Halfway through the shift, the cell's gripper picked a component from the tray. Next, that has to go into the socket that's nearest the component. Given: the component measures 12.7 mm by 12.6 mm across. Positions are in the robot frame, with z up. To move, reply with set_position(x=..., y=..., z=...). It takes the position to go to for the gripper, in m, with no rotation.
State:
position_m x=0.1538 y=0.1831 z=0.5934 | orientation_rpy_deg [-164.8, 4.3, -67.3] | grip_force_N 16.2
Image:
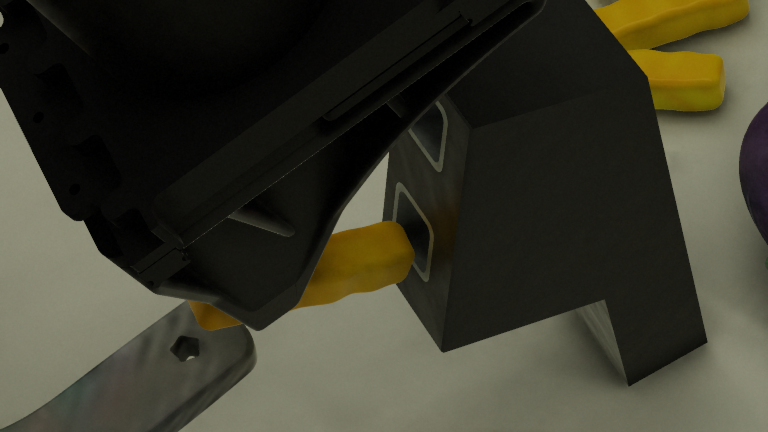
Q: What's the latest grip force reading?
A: 16.2 N
